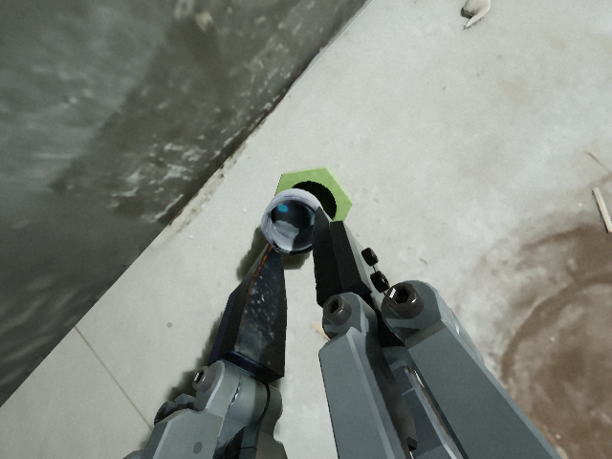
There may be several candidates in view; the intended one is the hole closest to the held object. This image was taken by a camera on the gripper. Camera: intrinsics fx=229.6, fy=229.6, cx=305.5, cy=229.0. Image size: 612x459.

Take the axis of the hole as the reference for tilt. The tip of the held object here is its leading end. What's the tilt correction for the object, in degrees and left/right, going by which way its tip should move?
4° right
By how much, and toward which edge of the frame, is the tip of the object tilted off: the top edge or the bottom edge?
7° toward the top edge
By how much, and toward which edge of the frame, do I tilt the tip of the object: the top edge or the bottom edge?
7° toward the bottom edge
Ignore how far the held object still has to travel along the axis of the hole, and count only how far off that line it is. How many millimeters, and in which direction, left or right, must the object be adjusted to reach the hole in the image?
5.6 mm, right
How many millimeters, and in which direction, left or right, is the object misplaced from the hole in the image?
5.6 mm, left
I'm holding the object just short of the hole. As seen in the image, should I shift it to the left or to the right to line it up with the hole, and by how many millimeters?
To the right, 5.6 mm
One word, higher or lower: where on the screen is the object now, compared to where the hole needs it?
lower
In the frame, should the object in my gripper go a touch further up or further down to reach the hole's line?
up
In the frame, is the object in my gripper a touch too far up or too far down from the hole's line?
down
